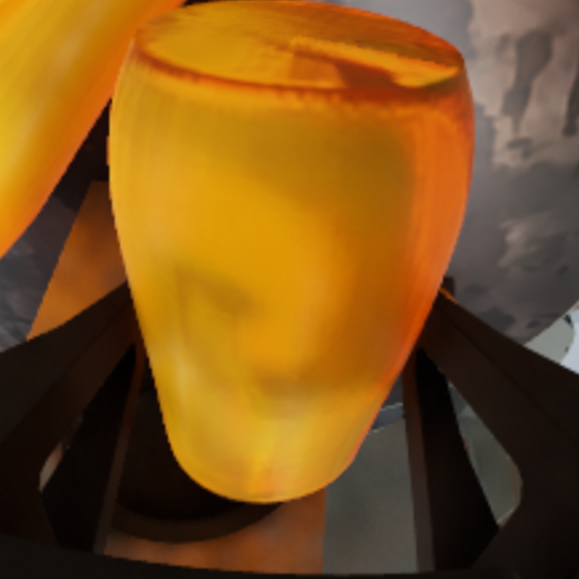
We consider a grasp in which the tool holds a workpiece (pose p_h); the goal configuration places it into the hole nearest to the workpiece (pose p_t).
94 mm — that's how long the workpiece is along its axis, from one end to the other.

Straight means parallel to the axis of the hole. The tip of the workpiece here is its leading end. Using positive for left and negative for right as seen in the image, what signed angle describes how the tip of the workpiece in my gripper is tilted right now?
2°
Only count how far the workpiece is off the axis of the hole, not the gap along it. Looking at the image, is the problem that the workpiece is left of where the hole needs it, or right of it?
It's right of it.
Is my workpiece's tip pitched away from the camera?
No.
